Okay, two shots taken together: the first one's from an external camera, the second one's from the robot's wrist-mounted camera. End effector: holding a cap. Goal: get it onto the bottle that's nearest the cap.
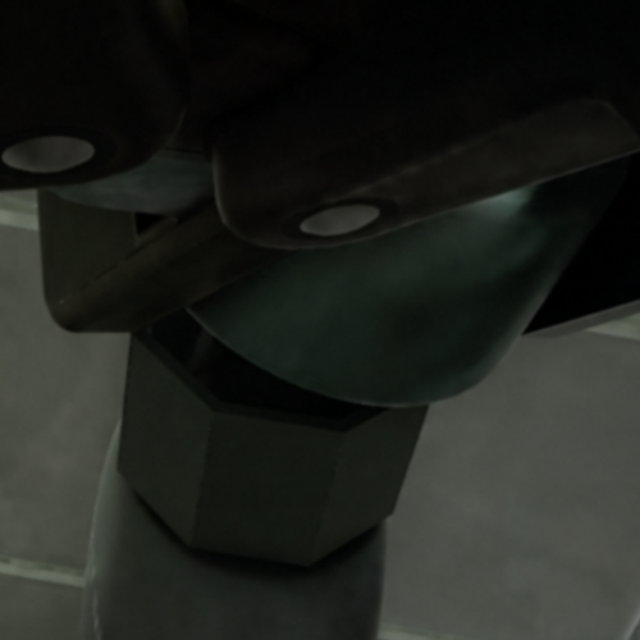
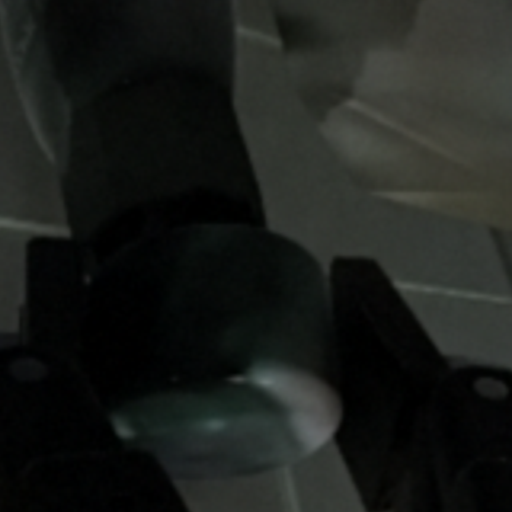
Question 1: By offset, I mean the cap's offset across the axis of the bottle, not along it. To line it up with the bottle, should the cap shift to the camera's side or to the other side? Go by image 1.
the other side
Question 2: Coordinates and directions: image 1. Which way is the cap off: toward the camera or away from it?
Toward the camera, 5 mm.
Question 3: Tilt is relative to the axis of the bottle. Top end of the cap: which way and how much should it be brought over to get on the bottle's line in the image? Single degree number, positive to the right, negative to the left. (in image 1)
-12°
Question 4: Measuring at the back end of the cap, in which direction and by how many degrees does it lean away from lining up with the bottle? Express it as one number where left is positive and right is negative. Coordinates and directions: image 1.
-12°
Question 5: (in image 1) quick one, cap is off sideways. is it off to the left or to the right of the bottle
to the right
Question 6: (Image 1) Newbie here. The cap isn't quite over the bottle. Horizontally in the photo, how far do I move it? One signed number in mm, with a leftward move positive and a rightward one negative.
+2 mm
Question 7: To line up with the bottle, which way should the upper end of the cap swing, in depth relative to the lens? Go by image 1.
Toward the lens
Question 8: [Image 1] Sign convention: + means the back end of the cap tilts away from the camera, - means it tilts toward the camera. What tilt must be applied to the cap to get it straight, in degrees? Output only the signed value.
-2
